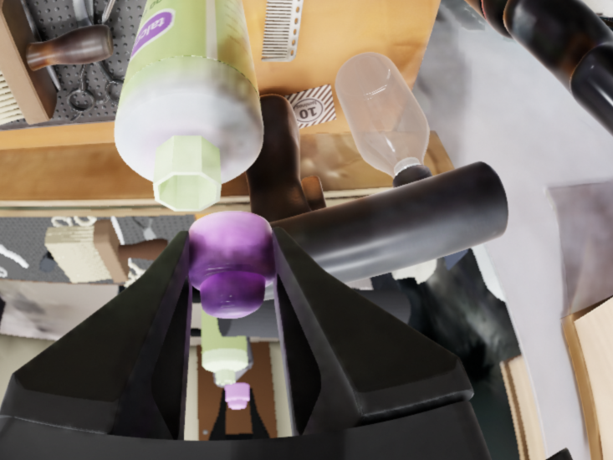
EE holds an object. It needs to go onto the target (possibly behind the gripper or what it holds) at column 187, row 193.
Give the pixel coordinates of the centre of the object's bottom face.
(229, 231)
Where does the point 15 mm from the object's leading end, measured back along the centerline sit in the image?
(232, 273)
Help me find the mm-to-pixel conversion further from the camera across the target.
1.9
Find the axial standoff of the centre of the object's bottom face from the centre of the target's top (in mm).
6.4
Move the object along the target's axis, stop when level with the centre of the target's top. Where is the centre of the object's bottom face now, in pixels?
(229, 215)
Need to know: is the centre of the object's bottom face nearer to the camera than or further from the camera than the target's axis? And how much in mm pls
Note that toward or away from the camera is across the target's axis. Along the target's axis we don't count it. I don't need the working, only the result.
13.1 mm further
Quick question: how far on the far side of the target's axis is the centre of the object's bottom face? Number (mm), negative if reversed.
13.1
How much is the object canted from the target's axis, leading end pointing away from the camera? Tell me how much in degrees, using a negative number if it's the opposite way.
-1
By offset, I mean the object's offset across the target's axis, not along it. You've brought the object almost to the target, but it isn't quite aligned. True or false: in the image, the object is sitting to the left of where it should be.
False
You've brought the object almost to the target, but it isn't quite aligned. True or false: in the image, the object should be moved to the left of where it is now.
True
